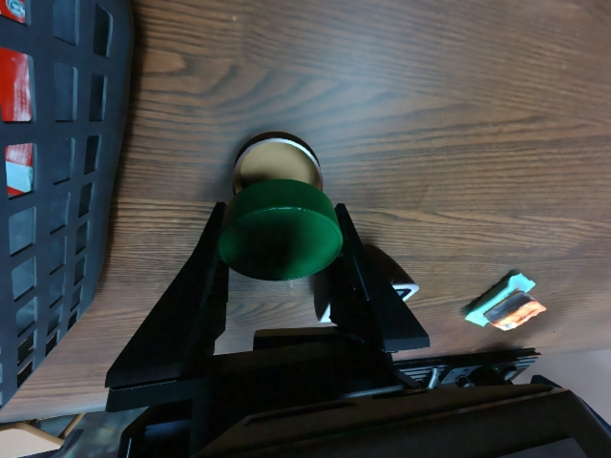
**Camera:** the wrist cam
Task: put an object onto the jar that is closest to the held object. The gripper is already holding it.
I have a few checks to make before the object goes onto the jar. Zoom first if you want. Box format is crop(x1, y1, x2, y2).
crop(160, 80, 400, 320)
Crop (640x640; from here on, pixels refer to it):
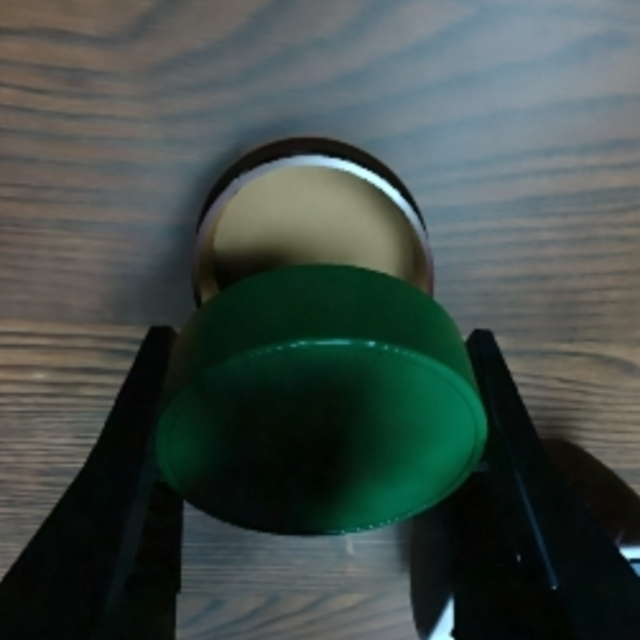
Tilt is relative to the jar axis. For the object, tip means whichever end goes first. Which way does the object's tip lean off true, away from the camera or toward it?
Toward
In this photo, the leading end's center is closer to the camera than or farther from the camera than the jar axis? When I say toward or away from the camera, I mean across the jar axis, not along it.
Farther
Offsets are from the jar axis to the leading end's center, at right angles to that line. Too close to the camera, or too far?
Too far.
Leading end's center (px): (325, 389)
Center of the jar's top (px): (317, 289)
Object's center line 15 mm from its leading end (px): (327, 440)
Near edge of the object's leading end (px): (318, 263)
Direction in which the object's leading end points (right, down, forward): [-0.12, -0.74, 0.66]
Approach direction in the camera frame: [-0.14, -0.47, 0.87]
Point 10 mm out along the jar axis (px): (317, 301)
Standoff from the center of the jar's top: 17.9 mm
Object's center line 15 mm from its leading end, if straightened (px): (327, 422)
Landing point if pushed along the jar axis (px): (323, 358)
